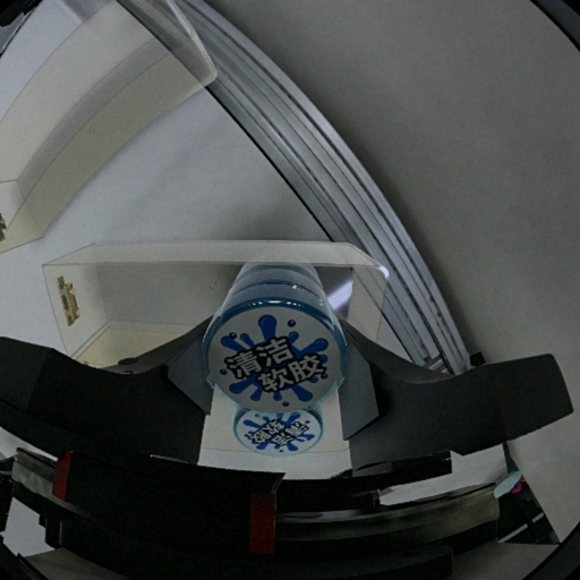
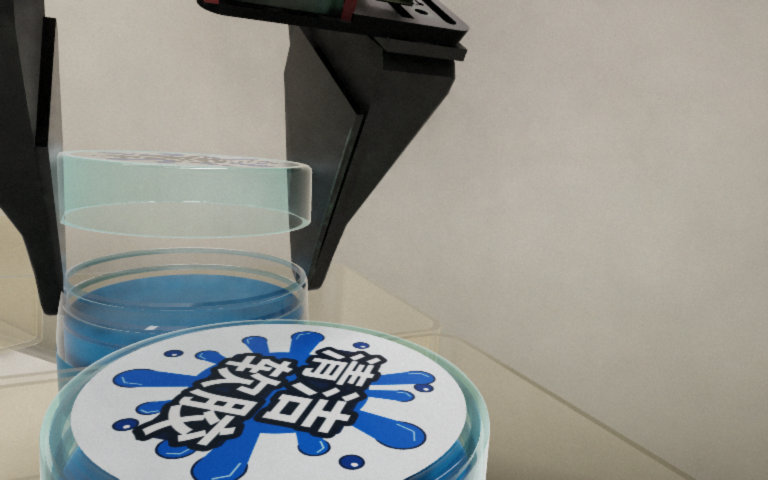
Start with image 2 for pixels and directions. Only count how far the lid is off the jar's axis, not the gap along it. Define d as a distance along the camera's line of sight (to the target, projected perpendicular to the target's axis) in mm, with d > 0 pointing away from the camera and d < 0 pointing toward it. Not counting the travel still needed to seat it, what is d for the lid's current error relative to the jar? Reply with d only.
3.1
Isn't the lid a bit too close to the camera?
No
